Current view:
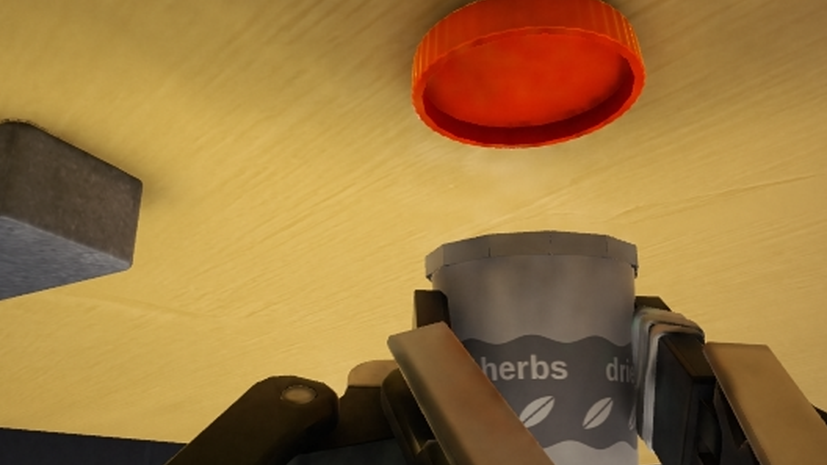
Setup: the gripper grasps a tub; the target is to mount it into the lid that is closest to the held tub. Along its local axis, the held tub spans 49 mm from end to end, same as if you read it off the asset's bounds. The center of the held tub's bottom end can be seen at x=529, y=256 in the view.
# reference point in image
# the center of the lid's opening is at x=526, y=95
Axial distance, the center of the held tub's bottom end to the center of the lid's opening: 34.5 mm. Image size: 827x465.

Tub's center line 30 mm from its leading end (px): x=537, y=399
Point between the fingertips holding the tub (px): x=531, y=334
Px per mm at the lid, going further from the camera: 2.3
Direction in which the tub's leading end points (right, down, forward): [0.01, -0.95, 0.33]
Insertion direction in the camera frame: [0.00, -0.90, 0.44]
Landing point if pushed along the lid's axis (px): x=517, y=119
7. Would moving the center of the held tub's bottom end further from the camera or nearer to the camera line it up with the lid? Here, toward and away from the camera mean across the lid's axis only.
Nearer
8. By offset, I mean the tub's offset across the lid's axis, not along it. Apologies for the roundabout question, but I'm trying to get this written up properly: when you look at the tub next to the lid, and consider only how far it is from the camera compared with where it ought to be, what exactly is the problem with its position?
It's too far from the camera
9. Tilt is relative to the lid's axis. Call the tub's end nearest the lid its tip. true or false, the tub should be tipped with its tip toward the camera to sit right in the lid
false
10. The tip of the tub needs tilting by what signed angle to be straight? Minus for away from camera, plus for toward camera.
-7°
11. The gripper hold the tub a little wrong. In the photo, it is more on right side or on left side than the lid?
Left side
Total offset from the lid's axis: 10.9 mm
